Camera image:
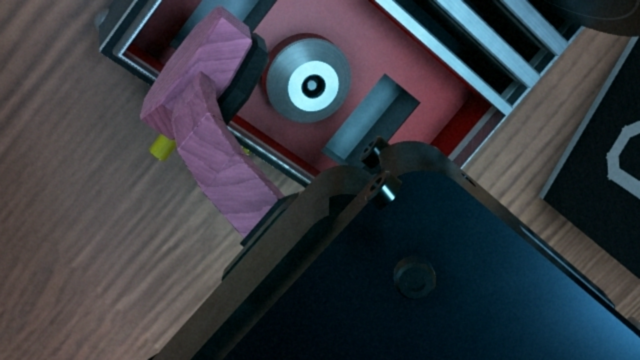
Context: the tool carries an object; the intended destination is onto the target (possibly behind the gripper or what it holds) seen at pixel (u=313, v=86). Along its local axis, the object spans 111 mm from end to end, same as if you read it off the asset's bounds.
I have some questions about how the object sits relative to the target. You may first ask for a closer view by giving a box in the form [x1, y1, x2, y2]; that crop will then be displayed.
[110, 0, 450, 340]
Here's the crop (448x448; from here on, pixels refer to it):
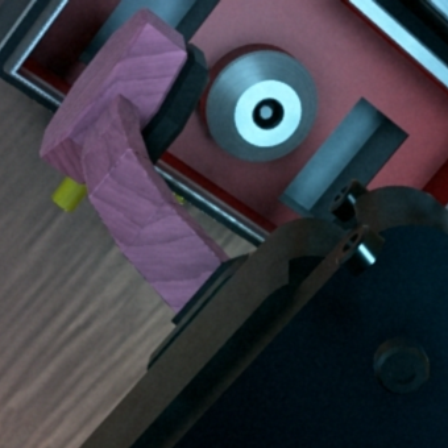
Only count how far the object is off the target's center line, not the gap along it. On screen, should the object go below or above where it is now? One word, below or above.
above
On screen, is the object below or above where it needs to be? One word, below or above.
below
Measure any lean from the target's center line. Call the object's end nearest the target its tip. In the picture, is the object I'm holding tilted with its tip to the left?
No
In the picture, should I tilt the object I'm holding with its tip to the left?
Yes
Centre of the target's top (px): [268, 114]
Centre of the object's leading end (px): [243, 169]
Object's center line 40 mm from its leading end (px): [259, 224]
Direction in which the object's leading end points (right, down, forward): [-0.14, -0.42, 0.90]
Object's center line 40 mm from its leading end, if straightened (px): [280, 224]
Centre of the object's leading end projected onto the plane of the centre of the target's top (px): [223, 139]
